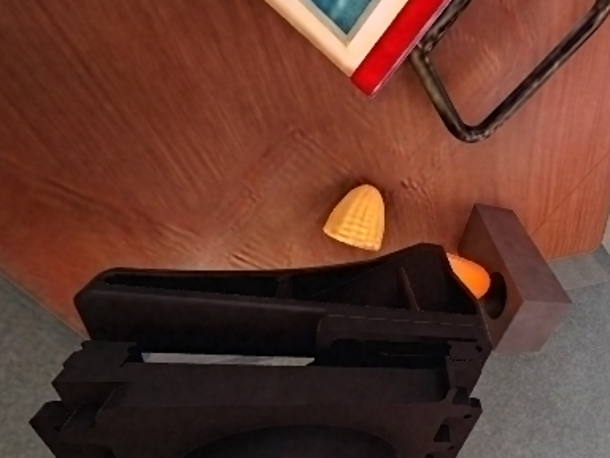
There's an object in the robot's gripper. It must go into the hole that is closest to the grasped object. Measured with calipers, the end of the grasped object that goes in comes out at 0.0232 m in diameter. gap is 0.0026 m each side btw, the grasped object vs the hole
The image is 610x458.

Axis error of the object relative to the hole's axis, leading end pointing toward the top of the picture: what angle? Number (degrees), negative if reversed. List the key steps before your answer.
Leading end at (488, 282)
10 mm back along its center line: (473, 281)
If it were straight, that would be at (473, 280)
The difference has a component of 0.8 px toward the bottom of the picture
At about 1.7 px/mm, that's 0.8 / 1.7 = 0.5 mm
Its back end leans asin(0.5 / 10) = 3° that way, so its leading end points toward the top of the picture
Answer: 3
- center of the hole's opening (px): (494, 295)
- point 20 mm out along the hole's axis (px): (463, 293)
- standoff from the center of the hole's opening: 2.7 mm
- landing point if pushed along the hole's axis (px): (492, 282)
